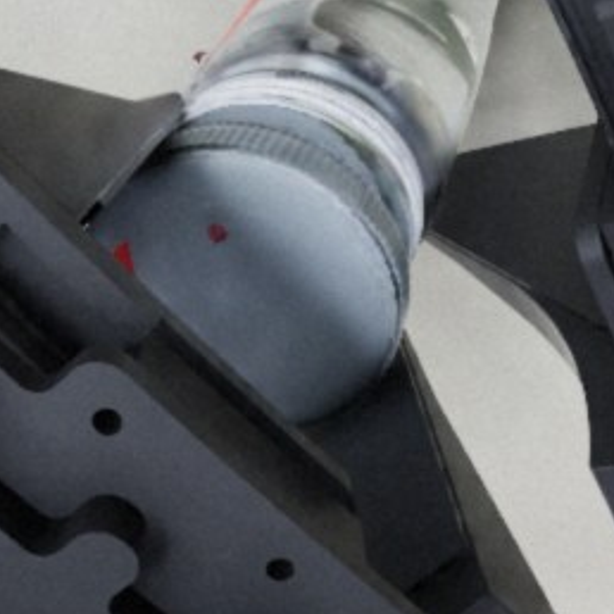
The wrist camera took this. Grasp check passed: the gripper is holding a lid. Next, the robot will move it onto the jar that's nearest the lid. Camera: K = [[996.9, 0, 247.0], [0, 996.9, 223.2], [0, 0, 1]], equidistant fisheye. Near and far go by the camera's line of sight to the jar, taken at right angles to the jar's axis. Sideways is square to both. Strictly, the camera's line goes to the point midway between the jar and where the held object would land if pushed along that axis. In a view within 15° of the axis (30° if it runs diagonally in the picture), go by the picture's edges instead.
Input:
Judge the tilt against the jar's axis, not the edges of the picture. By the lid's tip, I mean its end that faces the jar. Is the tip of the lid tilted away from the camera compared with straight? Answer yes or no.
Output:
yes
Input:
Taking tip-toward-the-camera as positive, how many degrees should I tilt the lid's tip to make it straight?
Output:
9.6 degrees
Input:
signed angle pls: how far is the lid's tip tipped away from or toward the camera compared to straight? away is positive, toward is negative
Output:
+9.6°
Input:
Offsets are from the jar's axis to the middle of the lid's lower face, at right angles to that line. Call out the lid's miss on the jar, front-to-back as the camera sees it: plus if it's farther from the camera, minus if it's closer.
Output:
+6 mm
